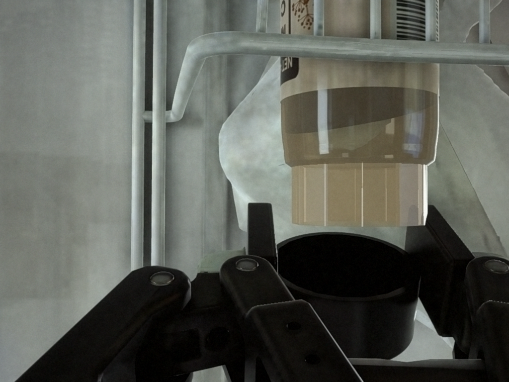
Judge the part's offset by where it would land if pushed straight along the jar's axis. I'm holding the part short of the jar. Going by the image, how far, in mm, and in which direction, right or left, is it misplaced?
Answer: 4.5 mm, left

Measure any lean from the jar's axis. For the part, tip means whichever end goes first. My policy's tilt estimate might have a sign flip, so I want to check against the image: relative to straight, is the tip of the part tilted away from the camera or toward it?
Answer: The tip is tilted toward the camera.

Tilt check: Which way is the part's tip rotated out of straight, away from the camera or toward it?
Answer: The tip is rotated 20° toward the camera.

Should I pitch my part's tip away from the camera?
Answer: Yes.

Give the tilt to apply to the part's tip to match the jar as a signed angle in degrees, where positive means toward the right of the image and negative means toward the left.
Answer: -3°
